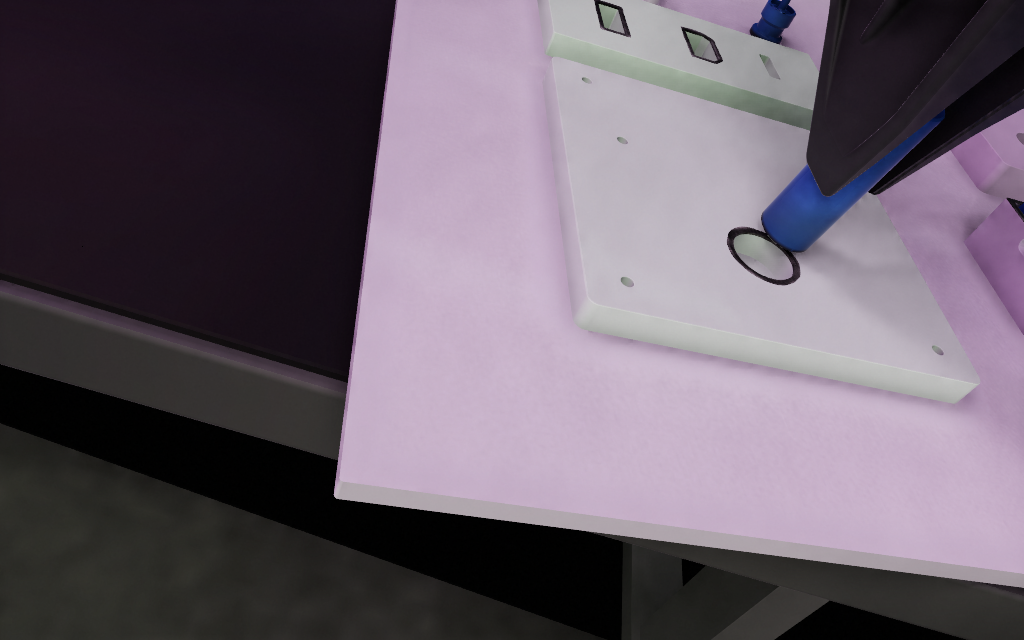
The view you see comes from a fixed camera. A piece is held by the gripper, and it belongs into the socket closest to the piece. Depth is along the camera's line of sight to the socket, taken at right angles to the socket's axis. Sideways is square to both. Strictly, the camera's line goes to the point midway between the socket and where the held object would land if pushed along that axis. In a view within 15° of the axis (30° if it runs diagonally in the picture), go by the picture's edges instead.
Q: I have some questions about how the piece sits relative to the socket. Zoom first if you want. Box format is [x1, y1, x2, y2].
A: [720, 200, 870, 350]
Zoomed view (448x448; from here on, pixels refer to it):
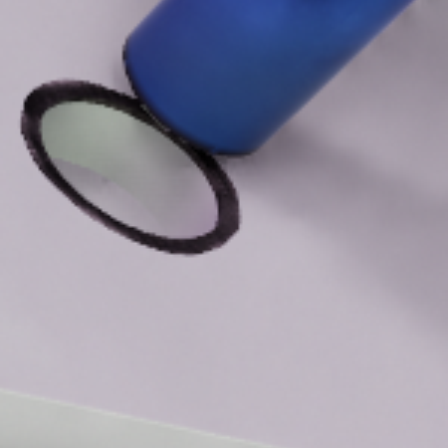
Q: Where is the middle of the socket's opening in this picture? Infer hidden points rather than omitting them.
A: (131, 165)
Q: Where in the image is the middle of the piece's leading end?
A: (193, 91)
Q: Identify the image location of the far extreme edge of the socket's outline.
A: (162, 125)
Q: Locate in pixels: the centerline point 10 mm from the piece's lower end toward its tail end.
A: (261, 22)
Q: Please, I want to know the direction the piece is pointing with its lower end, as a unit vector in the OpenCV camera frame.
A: [-0.35, 0.54, 0.76]
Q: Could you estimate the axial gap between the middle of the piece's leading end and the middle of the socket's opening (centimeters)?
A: 0.24 cm
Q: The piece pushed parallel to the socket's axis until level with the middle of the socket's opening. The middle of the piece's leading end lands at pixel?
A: (179, 110)
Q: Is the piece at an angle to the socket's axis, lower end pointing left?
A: yes
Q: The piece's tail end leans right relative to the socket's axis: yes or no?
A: yes
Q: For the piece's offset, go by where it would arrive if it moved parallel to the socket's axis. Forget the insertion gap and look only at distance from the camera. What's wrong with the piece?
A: Too far from the camera.
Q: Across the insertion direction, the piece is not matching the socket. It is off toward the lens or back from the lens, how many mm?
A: Back from the lens, 13.1 mm.
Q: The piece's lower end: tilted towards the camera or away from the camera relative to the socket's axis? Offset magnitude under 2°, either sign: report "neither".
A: away
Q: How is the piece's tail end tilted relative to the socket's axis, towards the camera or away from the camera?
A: towards
